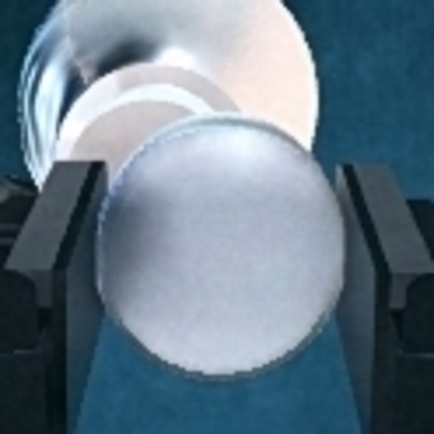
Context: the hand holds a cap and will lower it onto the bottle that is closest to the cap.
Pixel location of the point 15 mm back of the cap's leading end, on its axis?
x=220, y=253
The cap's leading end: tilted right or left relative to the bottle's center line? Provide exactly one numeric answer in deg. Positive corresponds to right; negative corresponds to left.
+1
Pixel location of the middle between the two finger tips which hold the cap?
x=221, y=247
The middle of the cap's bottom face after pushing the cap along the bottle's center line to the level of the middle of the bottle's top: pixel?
x=220, y=216
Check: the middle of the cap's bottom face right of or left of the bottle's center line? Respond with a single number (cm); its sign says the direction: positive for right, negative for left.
+1.04
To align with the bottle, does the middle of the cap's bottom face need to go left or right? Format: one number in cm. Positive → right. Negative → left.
-1.04
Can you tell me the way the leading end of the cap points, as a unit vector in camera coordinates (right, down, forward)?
[-0.03, -0.01, 1.00]
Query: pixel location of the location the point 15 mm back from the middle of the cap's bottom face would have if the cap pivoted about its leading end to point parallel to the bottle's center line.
x=222, y=251
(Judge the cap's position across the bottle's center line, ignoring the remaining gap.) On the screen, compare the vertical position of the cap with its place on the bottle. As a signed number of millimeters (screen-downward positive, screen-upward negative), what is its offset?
+4.6 mm
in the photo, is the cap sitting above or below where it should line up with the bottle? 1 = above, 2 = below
2
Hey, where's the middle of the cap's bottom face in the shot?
x=221, y=222
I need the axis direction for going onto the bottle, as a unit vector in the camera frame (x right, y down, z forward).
[-0.04, 0.00, 1.00]
